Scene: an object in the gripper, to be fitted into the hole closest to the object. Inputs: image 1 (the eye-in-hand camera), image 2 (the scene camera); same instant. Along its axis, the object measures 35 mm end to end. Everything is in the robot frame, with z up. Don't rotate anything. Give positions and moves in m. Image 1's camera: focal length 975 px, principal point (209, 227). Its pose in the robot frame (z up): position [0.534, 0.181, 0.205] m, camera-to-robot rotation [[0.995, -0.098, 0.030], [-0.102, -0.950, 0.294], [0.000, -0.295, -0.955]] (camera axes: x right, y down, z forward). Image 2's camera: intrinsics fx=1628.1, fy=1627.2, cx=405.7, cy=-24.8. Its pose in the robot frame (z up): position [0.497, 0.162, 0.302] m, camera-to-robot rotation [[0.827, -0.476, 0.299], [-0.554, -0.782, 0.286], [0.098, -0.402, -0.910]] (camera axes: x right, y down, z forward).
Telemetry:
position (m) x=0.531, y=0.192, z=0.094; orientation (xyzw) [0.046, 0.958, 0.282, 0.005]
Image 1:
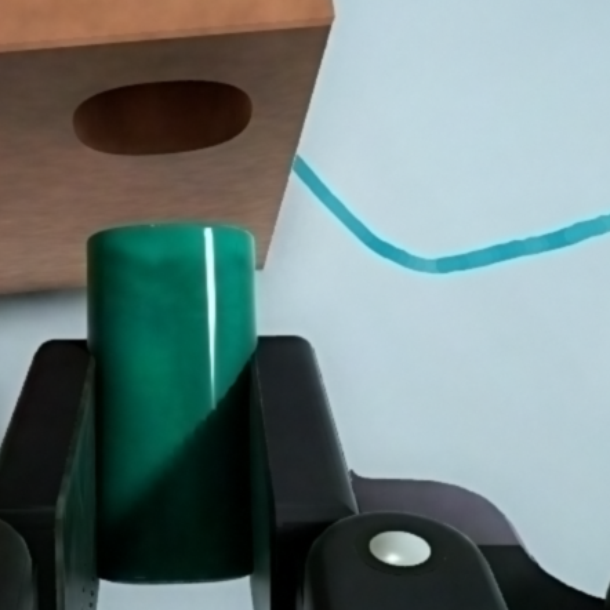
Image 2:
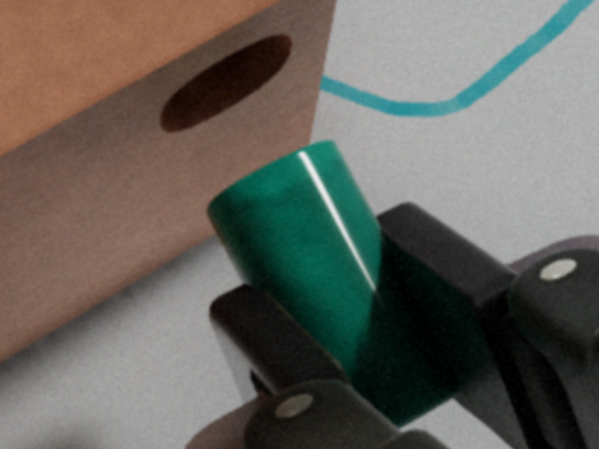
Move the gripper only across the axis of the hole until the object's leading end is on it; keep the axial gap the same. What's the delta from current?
x=0.000, y=0.000, z=0.007
